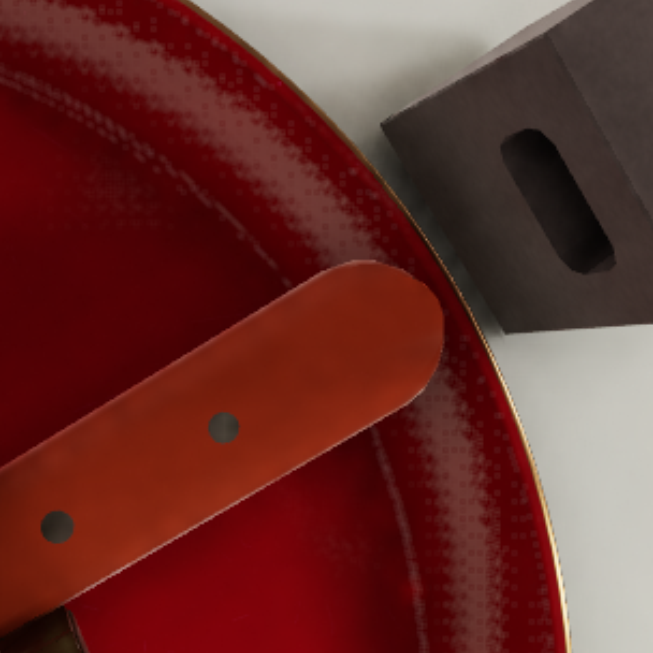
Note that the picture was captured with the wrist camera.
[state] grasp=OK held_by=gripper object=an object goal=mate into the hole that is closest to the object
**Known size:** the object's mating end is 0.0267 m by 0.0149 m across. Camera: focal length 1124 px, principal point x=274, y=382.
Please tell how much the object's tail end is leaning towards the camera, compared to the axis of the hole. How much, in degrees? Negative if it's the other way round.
-1
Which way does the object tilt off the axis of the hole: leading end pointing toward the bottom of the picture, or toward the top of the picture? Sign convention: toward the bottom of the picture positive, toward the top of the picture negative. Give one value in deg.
5
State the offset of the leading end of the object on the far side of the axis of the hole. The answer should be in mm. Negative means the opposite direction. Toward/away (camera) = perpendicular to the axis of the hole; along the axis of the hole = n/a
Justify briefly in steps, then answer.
Leading end at x=421, y=303, hole at x=556, y=203
Gap along the axis ≈ 30.1 mm
Pushed straight in, it lands at x=547, y=212
Its miss has a component of 13.3 px further from the camera
Scale that way ≈ 2.91 px/mm
Offset = 13.3 / 2.91 = 4.6 mm
=> 4.6
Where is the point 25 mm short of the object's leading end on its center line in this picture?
x=303, y=373
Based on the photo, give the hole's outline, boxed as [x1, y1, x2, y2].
[500, 128, 615, 274]
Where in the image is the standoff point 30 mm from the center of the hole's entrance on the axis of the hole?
x=429, y=295
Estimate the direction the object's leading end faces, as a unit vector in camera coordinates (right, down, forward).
[0.84, -0.50, 0.22]
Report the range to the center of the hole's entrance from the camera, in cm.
20.9 cm
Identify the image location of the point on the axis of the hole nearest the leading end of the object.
x=429, y=295
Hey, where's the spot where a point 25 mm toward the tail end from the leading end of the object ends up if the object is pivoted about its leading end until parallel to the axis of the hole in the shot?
x=310, y=383
